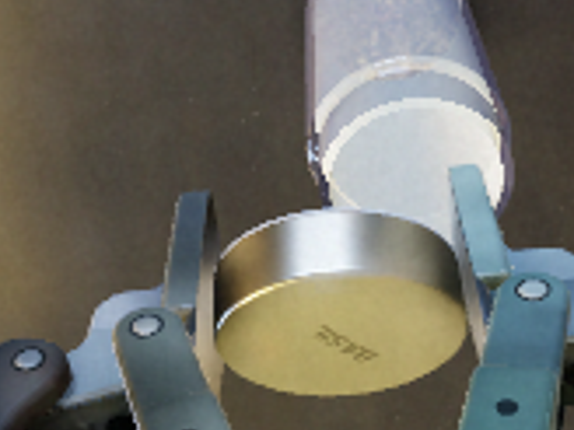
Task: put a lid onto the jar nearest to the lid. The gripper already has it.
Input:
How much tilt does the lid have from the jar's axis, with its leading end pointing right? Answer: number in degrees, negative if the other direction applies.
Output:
0
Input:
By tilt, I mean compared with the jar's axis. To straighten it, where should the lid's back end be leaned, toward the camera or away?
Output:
It should be leaned toward the camera.
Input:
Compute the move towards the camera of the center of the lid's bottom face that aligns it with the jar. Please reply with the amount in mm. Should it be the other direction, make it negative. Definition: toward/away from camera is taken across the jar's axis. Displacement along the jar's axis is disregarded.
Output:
+3.1
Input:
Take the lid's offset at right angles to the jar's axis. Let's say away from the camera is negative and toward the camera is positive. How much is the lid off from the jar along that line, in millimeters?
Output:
-3.1 mm
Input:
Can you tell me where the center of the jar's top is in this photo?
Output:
[411, 152]
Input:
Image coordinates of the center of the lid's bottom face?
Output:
[336, 278]
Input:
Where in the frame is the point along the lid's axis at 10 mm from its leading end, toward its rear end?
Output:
[340, 324]
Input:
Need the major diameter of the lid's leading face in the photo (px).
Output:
244 px
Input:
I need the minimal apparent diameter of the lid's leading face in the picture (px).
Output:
130 px
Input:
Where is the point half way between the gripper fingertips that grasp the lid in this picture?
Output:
[332, 215]
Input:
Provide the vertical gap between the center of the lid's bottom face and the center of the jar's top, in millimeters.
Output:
35.9 mm
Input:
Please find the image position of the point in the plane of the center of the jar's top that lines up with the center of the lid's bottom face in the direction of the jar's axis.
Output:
[331, 173]
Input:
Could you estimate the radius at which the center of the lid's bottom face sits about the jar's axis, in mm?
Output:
17.6 mm
